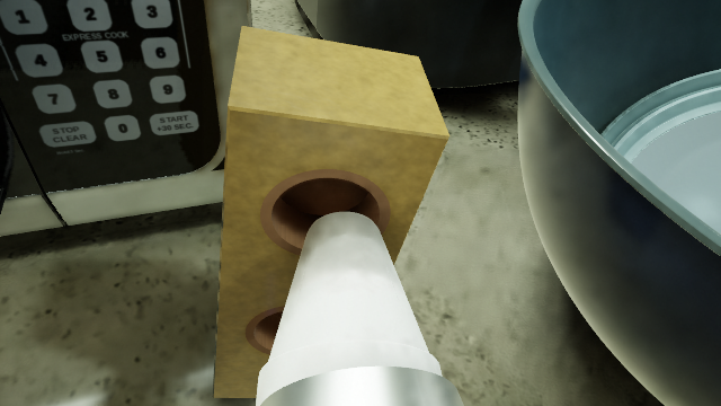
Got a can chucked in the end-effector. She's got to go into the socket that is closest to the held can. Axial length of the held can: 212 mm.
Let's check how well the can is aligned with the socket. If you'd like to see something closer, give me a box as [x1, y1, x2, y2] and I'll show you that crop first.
[140, 86, 460, 406]
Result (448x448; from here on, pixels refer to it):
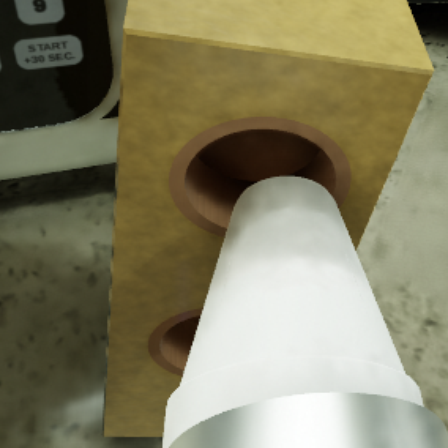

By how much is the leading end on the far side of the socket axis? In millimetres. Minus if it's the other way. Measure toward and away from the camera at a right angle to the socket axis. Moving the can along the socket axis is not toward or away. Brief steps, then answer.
Leading end at (284, 199), socket at (261, 184)
Gap along the axis ≈ 3.6 mm
Pushed straight in, it lands at (283, 185)
Its miss has a component of 2.9 px further from the camera
Scale that way ≈ 3.82 px/mm
Offset = 2.9 / 3.82 = 0.8 mm
Answer: 0.8

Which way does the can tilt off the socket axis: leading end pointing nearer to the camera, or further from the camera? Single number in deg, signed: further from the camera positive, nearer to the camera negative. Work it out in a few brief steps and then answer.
Leading end at (284, 199)
30 mm back along its center line: (294, 353)
If it were straight, that would be at (299, 347)
The difference has a component of 6.1 px further from the camera
At about 3.54 px/mm, that's 6.1 / 3.54 = 1.7 mm
Its back end leans asin(1.7 / 30) = 3° that way, so its leading end points nearer to the camera
Answer: -3

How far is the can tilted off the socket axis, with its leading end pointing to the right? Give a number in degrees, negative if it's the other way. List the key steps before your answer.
Leading end at (284, 199)
30 mm back along its center line: (294, 353)
If it were straight, that would be at (299, 347)
The difference has a component of 5.5 px to the left
At about 6.71 px/mm, that's 5.5 / 6.71 = 0.8 mm
Its back end leans asin(0.8 / 30) = 2° that way, so its leading end points to the right
Answer: 2
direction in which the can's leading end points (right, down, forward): [-0.07, -0.73, 0.68]
